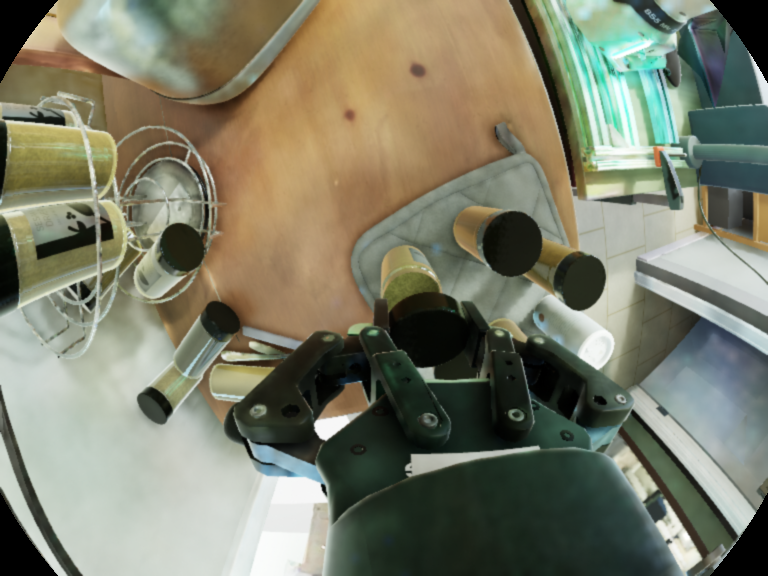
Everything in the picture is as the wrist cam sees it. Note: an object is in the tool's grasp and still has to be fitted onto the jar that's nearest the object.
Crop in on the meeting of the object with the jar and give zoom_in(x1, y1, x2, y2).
zoom_in(350, 260, 490, 400)
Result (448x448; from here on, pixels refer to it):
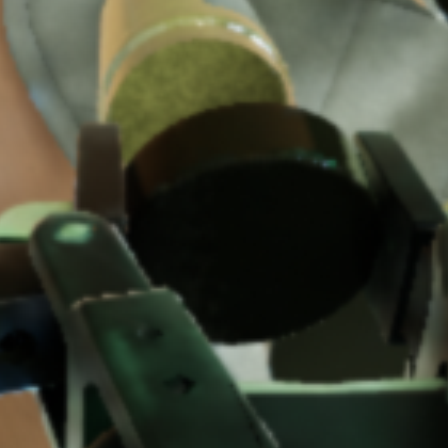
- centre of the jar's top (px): (199,118)
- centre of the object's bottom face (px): (241,204)
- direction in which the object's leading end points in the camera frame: [-0.04, -0.59, 0.81]
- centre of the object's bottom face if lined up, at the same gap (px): (219,206)
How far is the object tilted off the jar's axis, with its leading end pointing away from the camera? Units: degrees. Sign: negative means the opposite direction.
-18
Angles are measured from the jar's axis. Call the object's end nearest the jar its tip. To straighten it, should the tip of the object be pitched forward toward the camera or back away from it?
The tip should be pitched back away from the camera.
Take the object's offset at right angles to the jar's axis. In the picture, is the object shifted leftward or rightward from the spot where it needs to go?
It's shifted rightward.
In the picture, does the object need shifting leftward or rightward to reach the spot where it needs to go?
It needs shifting leftward.
